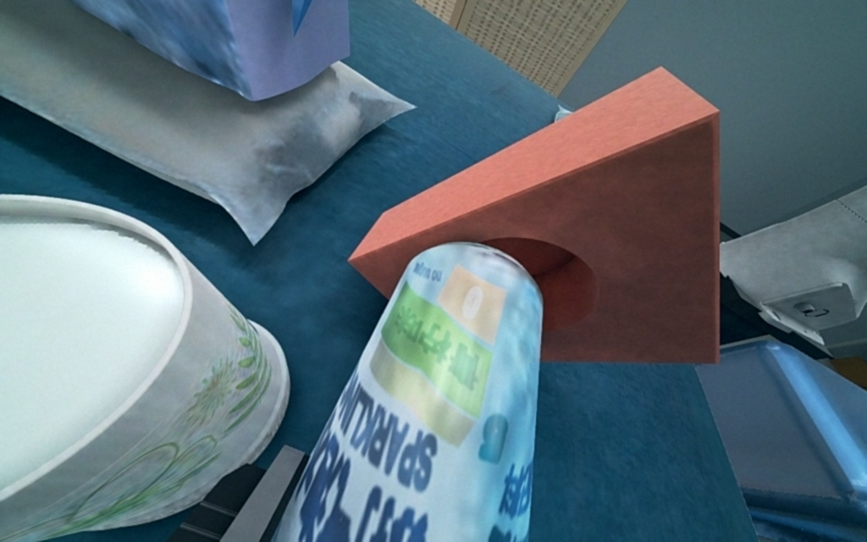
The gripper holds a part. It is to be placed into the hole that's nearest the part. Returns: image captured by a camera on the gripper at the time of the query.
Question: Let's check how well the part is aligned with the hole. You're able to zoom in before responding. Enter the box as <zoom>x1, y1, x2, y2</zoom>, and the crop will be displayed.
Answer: <zoom>230, 32, 740, 542</zoom>
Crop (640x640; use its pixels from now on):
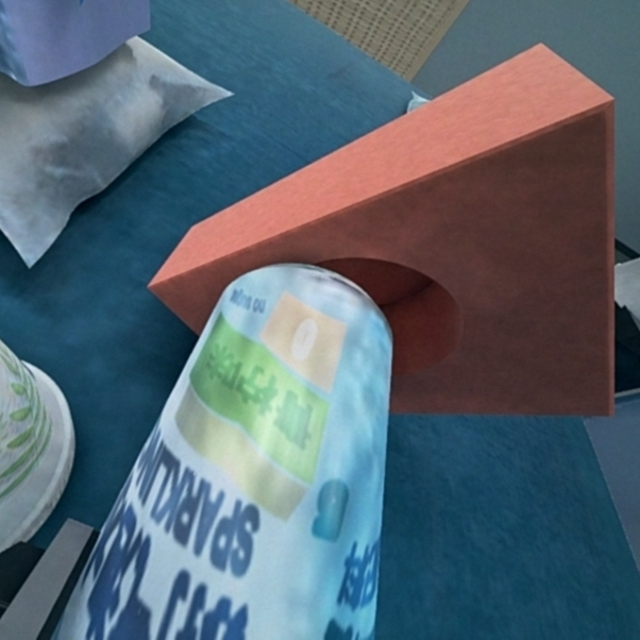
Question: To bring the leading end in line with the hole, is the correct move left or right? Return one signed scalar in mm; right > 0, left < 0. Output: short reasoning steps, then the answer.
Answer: Leading end at (304, 316), hole at (357, 327)
Gap along the axis ≈ 1.2 mm
Pushed straight in, it lands at (304, 313)
Its miss has a component of 54.2 px left
Scale that way ≈ 3.12 px/mm
Offset = 54.2 / 3.12 = 17.4 mm
Answer: 17.4
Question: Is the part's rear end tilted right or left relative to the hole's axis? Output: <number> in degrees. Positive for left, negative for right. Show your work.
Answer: Leading end at (304, 316)
50 mm back along its center line: (258, 478)
If it were straight, that would be at (260, 477)
The difference has a component of 3.0 px left
At about 4.28 px/mm, that's 3.0 / 4.28 = 0.7 mm
Its rear end leans asin(0.7 / 50) = 1° that way, so its leading end points right
Answer: 1
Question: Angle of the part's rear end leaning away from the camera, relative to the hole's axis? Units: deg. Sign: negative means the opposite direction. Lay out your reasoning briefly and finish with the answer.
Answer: Leading end at (304, 316)
50 mm back along its center line: (258, 478)
If it were straight, that would be at (260, 477)
The difference has a component of 2.2 px away from the camera
At about 1.1 px/mm, that's 2.2 / 1.1 = 2.0 mm
Its rear end leans asin(2.0 / 50) = 2° that way, so its leading end points toward the camera
Answer: 2
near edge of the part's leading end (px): (308, 262)
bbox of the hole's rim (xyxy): [271, 257, 463, 376]
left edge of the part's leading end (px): (235, 301)
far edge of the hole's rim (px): (343, 372)
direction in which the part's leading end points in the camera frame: [0.31, -0.74, 0.60]
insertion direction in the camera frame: [0.30, -0.72, 0.63]
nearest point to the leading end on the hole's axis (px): (356, 330)
